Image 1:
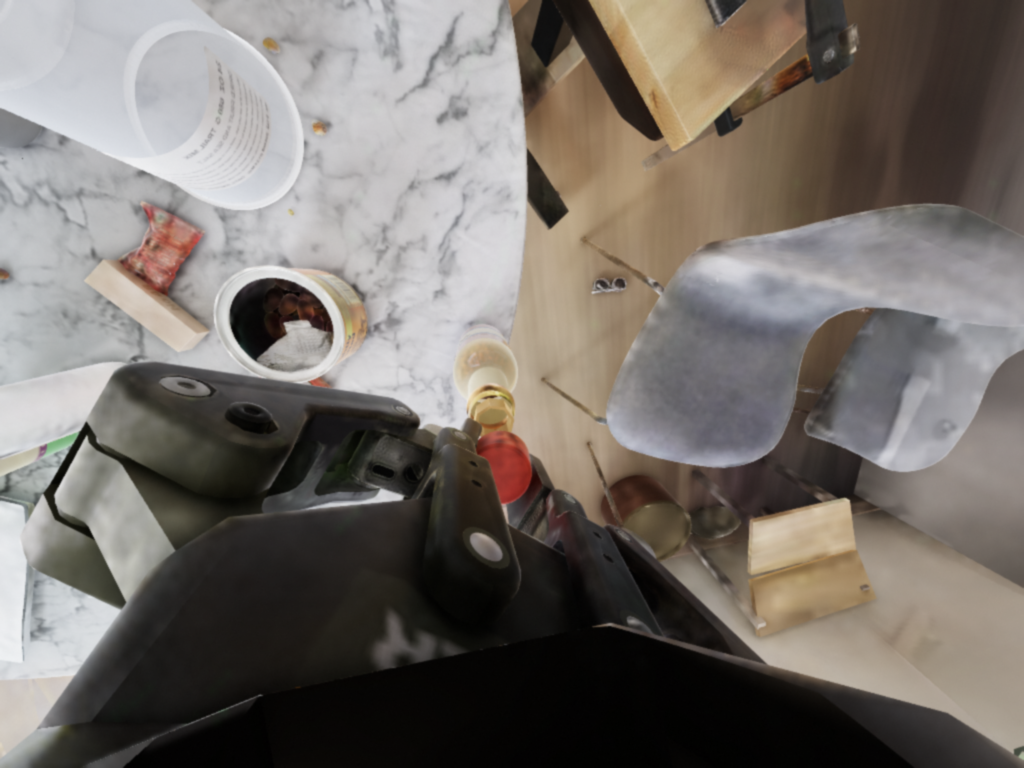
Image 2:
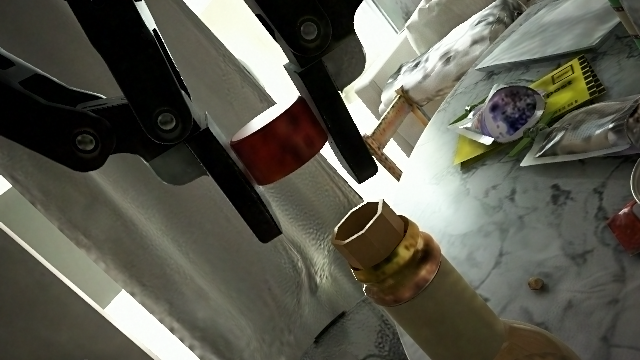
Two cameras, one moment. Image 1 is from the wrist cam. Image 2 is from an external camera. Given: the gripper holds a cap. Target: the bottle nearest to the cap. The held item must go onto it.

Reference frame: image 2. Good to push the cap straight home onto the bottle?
Not yet. Tilt the cap's rear end 8 degrees left and 3 degrees away from the camera, pivoting on its leading end. Shift the cap 2.1 mm right and 3.1 mm towards the camera. Then slide it straight on.
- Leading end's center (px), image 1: [499, 459]
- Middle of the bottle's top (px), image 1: [494, 423]
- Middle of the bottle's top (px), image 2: [356, 220]
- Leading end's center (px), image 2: [291, 159]
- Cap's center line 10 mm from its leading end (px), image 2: [271, 130]
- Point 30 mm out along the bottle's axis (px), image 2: [287, 143]
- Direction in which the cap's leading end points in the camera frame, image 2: [0.53, 0.79, 0.30]
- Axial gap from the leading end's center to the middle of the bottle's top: 25.4 mm
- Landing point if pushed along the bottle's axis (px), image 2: [348, 222]
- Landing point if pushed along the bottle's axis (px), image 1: [495, 430]
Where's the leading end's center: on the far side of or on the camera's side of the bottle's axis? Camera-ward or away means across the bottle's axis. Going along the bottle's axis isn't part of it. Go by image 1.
Far side
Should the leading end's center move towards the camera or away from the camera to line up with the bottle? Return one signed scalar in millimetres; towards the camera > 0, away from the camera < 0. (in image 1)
3.7
